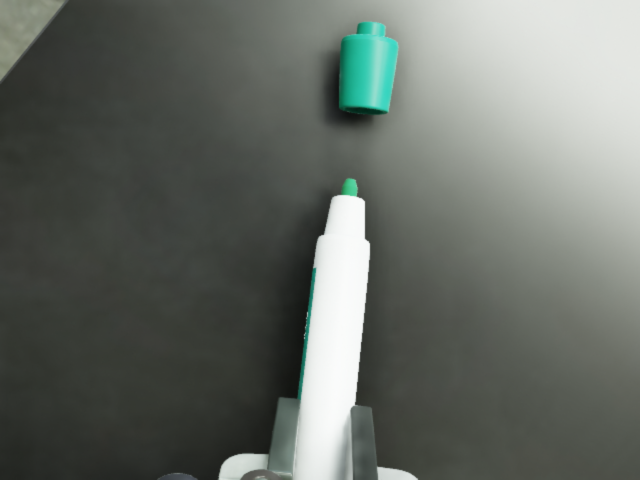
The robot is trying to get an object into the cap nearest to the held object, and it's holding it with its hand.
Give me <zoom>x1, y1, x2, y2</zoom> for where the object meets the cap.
<zoom>160, 30, 450, 320</zoom>
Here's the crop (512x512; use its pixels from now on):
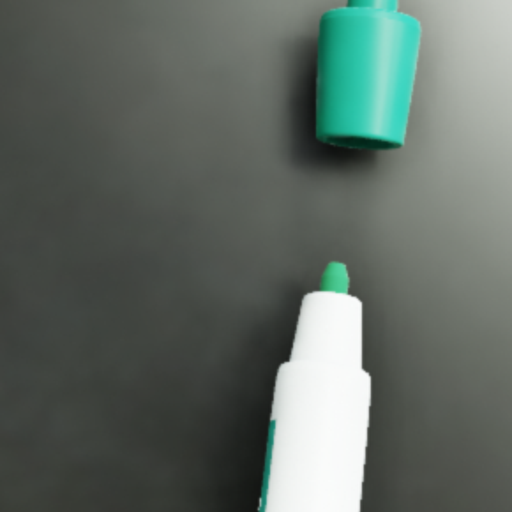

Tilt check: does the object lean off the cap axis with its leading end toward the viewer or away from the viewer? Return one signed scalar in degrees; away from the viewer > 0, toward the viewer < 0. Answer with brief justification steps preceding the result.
If it were straight, the object would be seen about 88° from end-on
It's seen about 72° from end-on
Its back end leans 88 - 72 = 16° toward the viewer, so its leading end points away from the viewer
So: 16

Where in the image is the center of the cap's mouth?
x=359, y=142

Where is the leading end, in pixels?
x=336, y=264

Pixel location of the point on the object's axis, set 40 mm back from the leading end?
x=313, y=474

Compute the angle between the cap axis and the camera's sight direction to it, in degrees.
82°

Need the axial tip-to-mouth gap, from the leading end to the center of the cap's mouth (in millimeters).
23.4 mm

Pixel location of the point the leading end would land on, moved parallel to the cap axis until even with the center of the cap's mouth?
x=351, y=139

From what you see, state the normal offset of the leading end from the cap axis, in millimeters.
3.5 mm
